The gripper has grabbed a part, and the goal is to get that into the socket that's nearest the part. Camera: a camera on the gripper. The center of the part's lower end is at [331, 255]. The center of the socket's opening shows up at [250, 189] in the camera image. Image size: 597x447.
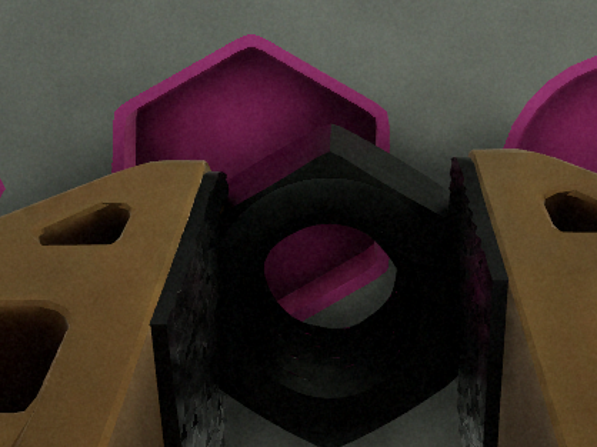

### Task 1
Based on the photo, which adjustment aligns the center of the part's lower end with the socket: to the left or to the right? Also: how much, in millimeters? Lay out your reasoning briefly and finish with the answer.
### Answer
Leading end at [331, 255], socket at [250, 189]
Gap along the axis ≈ 10.2 mm
Pushed straight in, it lands at [332, 221]
Its miss has a component of 82.1 px to the right
Scale that way ≈ 12.18 px/mm
Offset = 82.1 / 12.18 = 6.7 mm
Final answer: left, 6.7 mm
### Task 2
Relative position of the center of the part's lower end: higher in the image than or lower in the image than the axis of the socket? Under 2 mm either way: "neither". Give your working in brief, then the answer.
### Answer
Leading end at [331, 255], socket at [250, 189]
Gap along the axis ≈ 10.2 mm
Pushed straight in, it lands at [332, 221]
Its miss has a component of 31.2 px toward the bottom of the picture
Scale that way ≈ 12.44 px/mm
Offset = 31.2 / 12.44 = 2.5 mm
Final answer: lower
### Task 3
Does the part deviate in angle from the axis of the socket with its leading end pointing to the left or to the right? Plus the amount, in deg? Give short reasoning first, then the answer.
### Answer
Leading end at [331, 255]
10 mm back along its center line: [329, 302]
If it were straight, that would be at [329, 295]
The difference has a component of 0.1 px to the right
At about 15.0 px/mm, that's 0.1 / 15.0 = 0.0 mm
Its back end leans asin(0.0 / 10) = 0° that way
Final answer: 0 deg
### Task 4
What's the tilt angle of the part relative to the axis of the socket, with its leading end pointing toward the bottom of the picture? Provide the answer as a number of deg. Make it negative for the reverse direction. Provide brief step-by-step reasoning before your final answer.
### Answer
Leading end at [331, 255]
10 mm back along its center line: [329, 302]
If it were straight, that would be at [329, 295]
The difference has a component of 7.1 px toward the bottom of the picture
At about 15.4 px/mm, that's 7.1 / 15.4 = 0.5 mm
Its back end leans asin(0.5 / 10) = 3° that way, so its leading end points toward the top of the picture
Final answer: -3
